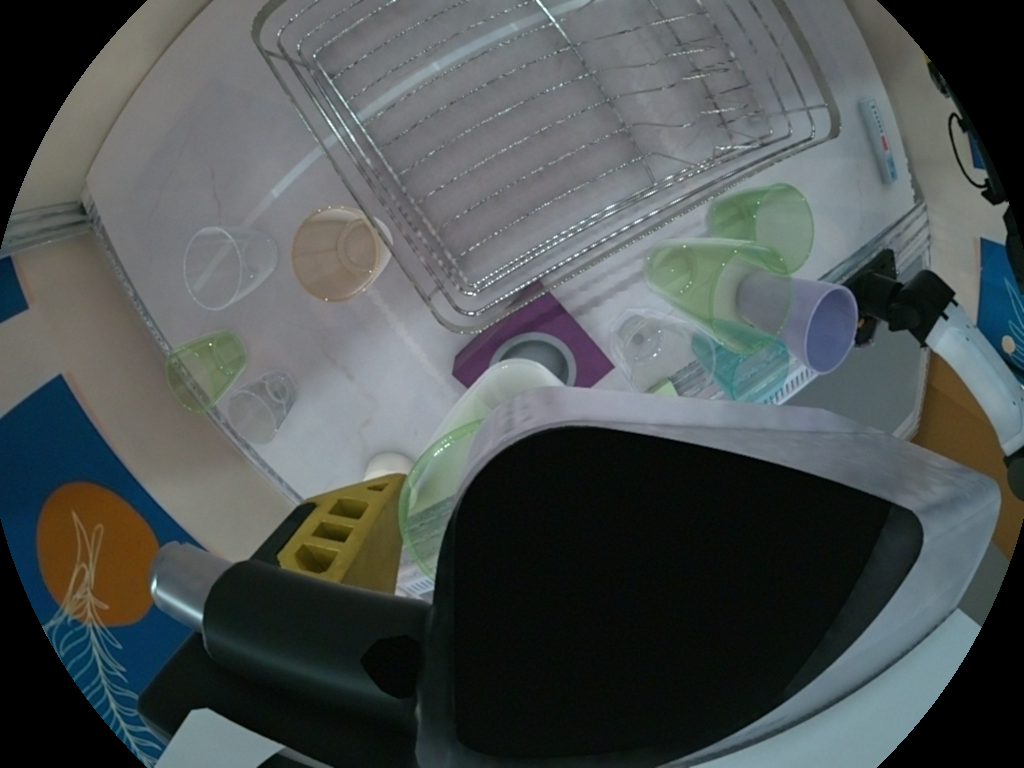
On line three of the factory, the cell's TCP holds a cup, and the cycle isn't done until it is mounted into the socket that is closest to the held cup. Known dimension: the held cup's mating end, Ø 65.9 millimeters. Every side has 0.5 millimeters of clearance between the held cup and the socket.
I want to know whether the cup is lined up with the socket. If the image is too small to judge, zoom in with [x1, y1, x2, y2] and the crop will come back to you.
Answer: [400, 270, 660, 530]
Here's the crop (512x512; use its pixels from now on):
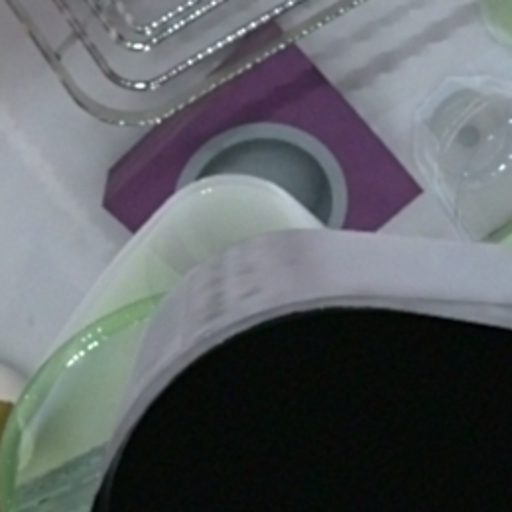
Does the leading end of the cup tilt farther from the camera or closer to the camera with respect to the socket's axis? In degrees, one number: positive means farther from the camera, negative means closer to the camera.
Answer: 11.1
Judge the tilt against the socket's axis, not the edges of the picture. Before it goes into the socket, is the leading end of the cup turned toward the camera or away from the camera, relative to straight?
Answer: away
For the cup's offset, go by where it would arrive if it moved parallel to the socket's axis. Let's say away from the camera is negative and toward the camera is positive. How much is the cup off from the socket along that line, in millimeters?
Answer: +22.0 mm
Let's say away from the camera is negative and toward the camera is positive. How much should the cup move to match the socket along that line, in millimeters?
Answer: -22.0 mm
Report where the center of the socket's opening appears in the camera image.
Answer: [261, 206]
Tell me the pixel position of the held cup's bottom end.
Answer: [231, 259]
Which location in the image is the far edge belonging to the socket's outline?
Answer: [275, 268]
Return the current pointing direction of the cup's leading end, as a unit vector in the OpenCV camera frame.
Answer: [0.00, -0.26, 0.96]
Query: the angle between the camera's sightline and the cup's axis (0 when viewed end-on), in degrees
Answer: 18.1 deg
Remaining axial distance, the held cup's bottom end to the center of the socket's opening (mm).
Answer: 81.6 mm
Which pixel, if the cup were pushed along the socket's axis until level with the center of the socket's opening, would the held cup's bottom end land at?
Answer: [215, 172]
